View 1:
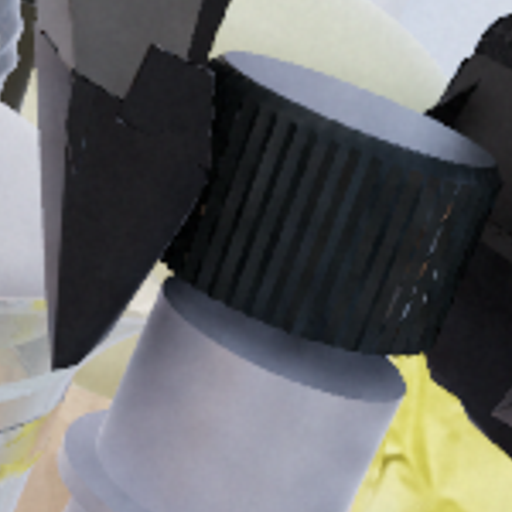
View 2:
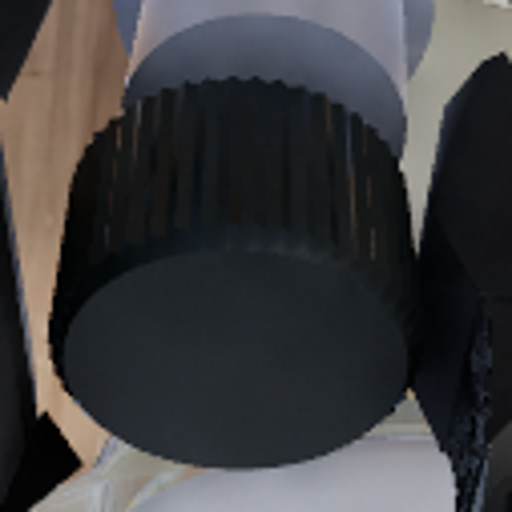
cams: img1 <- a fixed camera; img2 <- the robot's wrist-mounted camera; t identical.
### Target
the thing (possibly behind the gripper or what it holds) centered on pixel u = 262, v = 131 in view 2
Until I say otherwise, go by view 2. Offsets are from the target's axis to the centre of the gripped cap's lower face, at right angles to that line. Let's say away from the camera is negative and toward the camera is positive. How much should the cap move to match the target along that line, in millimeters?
+7.2 mm
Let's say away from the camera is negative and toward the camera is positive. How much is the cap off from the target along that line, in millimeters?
-7.2 mm
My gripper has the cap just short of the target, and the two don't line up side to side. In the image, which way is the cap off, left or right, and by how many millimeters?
Left, 1.5 mm
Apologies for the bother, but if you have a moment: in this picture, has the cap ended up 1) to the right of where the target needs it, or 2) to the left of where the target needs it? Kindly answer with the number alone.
2
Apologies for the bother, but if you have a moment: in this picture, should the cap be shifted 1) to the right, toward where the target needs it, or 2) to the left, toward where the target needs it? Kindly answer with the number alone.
1
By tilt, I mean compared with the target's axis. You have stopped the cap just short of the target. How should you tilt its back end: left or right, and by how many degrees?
Left, 3°
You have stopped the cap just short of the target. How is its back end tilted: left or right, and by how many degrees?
Right, 3°
